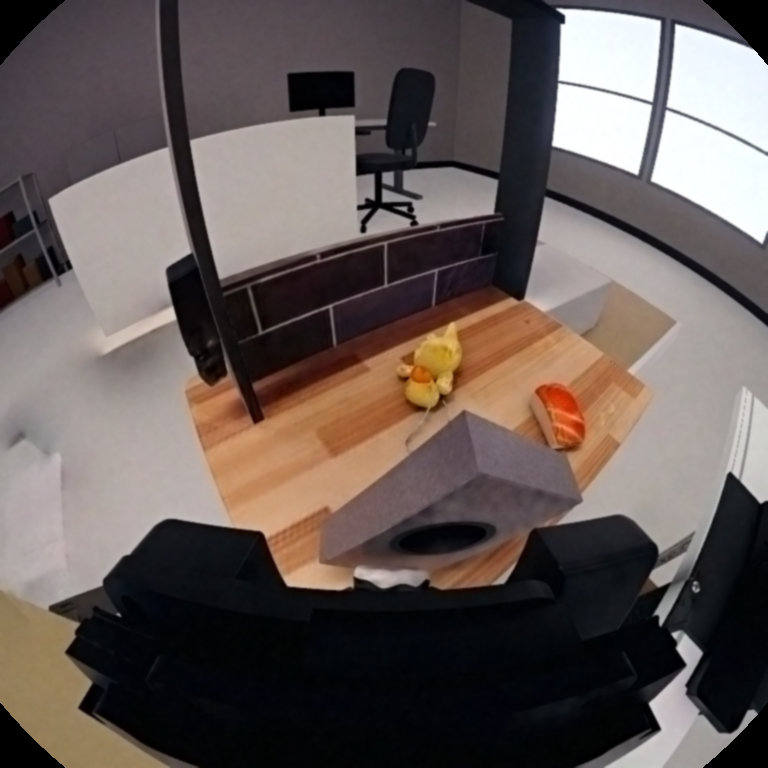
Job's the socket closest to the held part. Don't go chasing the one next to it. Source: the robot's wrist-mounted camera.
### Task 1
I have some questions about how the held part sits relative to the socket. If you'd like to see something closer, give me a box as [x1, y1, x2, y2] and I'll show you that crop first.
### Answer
[260, 450, 560, 750]
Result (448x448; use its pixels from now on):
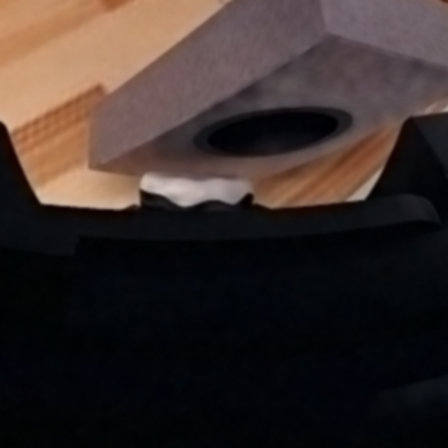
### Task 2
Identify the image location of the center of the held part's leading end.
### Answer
(196, 173)
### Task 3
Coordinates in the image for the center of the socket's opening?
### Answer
(273, 135)
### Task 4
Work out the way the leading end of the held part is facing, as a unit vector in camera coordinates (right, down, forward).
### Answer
[0.04, -0.88, 0.47]
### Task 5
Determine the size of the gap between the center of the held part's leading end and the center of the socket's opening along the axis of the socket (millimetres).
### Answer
6.6 mm
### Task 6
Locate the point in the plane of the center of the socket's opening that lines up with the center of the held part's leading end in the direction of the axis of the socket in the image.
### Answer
(195, 153)
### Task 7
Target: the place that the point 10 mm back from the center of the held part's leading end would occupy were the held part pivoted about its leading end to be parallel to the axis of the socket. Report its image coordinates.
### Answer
(198, 205)
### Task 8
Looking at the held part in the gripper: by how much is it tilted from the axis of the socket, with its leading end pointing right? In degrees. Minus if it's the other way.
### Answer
7
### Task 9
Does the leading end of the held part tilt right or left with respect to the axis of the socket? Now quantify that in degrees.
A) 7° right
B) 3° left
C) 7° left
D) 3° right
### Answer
A
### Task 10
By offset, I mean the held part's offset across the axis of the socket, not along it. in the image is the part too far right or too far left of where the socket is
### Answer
too far left
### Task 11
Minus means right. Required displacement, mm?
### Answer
-23.4 mm
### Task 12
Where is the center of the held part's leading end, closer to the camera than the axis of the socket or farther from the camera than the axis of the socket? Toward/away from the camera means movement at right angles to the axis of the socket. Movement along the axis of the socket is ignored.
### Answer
farther
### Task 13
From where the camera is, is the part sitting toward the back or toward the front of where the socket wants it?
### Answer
back
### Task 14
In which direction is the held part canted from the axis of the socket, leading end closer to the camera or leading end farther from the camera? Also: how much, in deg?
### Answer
closer, 15°
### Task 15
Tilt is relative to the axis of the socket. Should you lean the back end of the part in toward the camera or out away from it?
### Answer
toward
